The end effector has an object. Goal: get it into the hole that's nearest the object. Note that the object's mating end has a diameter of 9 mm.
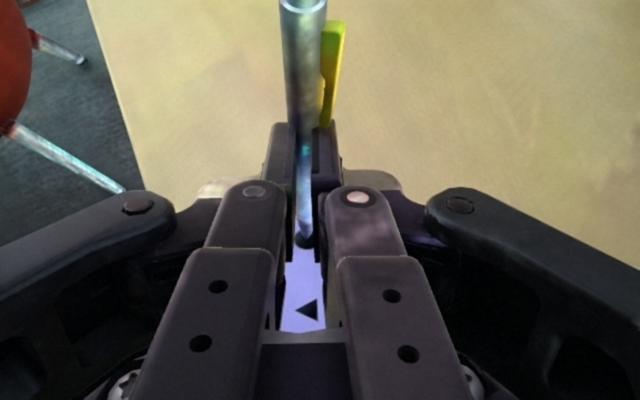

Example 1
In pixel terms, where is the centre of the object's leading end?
(306, 238)
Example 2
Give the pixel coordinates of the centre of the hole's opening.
(307, 239)
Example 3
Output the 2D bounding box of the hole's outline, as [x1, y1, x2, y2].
[294, 229, 320, 248]
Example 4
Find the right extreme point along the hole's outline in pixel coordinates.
(320, 239)
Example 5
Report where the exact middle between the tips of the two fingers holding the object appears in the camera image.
(305, 150)
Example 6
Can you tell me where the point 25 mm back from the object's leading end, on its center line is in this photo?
(306, 216)
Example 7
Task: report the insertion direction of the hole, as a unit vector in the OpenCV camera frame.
[-0.03, 0.70, 0.71]
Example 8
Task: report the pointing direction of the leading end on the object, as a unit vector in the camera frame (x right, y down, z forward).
[-0.02, 0.42, 0.91]
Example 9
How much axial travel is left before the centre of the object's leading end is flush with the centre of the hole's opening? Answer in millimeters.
1 mm
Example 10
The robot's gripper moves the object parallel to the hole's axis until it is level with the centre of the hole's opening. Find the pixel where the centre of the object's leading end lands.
(306, 240)
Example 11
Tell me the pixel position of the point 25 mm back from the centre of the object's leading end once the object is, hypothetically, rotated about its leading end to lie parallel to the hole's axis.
(307, 198)
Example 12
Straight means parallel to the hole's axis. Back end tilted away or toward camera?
toward
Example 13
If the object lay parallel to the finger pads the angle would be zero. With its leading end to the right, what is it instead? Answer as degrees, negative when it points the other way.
0
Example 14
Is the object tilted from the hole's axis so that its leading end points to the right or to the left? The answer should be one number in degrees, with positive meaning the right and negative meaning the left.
0
